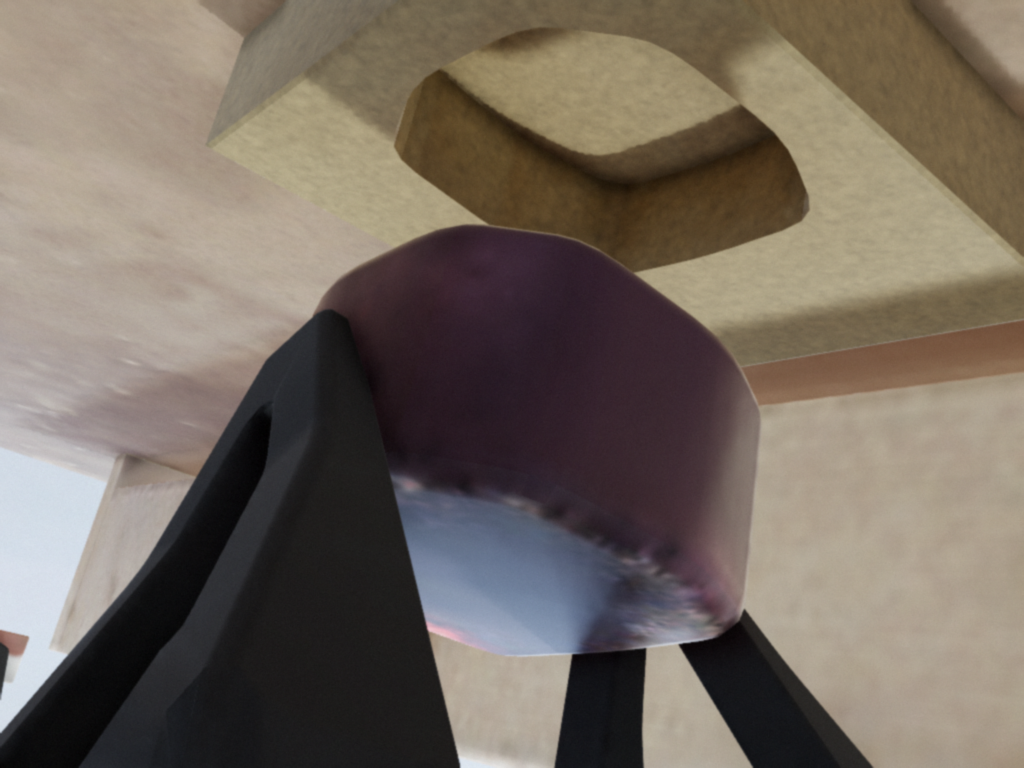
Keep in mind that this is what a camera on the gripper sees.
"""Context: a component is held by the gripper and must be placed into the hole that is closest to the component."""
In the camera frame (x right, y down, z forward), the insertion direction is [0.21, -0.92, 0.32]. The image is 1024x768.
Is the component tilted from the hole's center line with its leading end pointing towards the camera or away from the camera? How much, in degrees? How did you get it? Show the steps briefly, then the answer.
If it were straight, the component would be seen about 70° from end-on
It's seen about 60° from end-on
Its back end leans 70 - 60 = 10° towards the camera, so its leading end points away from the camera
Final answer: Away, 10°
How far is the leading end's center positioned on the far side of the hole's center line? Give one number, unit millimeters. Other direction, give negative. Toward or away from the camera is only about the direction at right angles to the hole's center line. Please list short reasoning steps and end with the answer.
Leading end at (528, 367), hole at (592, 176)
Gap along the axis ≈ 37.7 mm
Pushed straight in, it lands at (575, 158)
Its miss has a component of 14.1 px towards the camera
Scale that way ≈ 3.16 px/mm
Offset = 14.1 / 3.16 = 4.5 mm
Final answer: -4.5
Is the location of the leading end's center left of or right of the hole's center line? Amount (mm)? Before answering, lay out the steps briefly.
Leading end at (528, 367), hole at (592, 176)
Gap along the axis ≈ 37.7 mm
Pushed straight in, it lands at (575, 158)
Its miss has a component of 20.8 px left
Scale that way ≈ 5.98 px/mm
Offset = 20.8 / 5.98 = 3.5 mm
Final answer: Left, 3.5 mm
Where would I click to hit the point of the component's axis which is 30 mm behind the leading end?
(487, 549)
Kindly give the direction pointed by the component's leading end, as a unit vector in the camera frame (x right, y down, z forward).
[0.20, -0.85, 0.48]
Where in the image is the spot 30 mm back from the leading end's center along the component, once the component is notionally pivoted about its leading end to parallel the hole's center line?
(484, 558)
